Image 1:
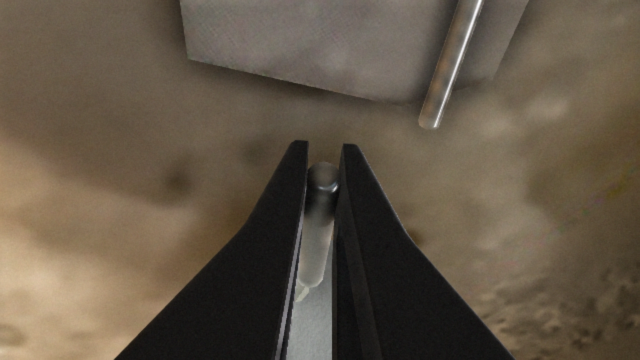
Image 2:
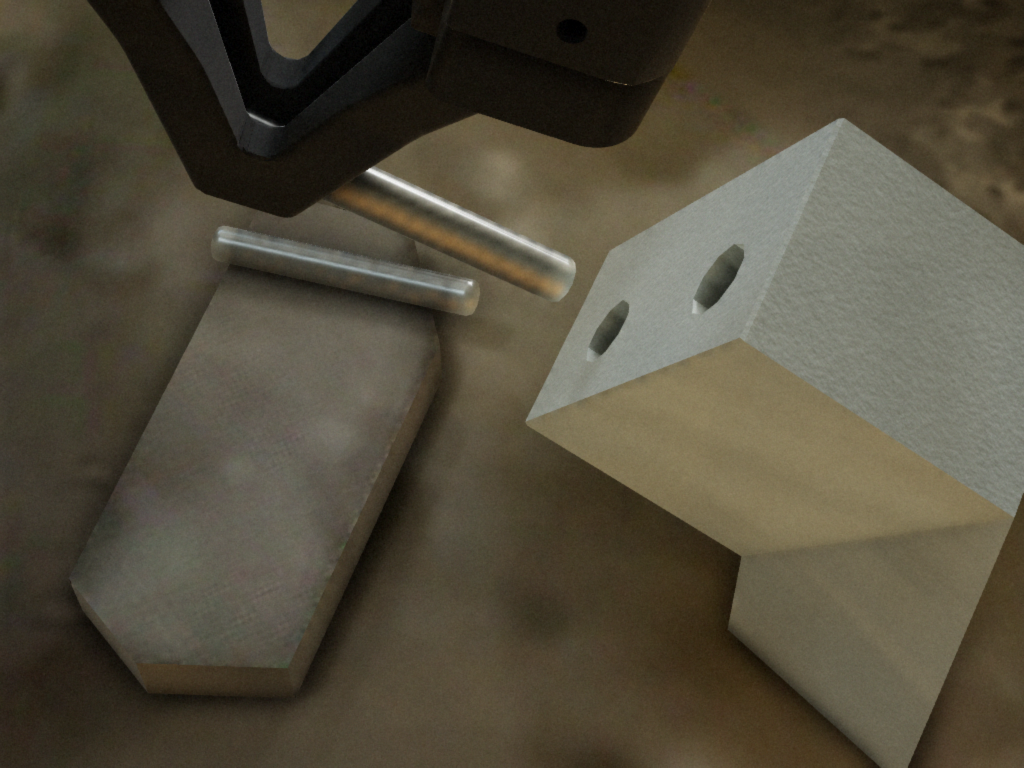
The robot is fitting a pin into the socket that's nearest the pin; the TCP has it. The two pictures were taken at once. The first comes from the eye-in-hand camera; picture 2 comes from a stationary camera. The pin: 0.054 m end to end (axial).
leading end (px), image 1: (309, 276)
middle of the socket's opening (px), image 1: (291, 284)
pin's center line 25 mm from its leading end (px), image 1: (314, 238)
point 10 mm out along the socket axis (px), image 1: (298, 272)
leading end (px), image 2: (567, 282)
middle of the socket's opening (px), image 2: (607, 330)
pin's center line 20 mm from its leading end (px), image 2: (446, 227)
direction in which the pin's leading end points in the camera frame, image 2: [0.87, 0.37, 0.33]
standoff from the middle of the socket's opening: 8.6 mm
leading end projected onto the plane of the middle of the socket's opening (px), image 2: (614, 313)
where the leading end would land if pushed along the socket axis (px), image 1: (302, 286)
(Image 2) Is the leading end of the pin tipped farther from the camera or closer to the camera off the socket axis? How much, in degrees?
5.9° farther
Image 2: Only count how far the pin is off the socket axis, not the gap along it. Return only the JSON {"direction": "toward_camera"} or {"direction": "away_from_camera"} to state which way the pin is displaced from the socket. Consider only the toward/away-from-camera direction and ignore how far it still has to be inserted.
{"direction": "away_from_camera"}
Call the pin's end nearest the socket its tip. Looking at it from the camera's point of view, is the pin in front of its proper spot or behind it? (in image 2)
behind
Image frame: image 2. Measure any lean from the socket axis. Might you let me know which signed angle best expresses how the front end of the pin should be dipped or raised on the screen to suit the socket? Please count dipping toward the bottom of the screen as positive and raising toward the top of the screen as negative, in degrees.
+7.7°
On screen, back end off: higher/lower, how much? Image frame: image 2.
Lower, 7.7°
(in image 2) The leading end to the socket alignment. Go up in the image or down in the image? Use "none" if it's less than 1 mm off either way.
down
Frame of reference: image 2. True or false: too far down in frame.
False
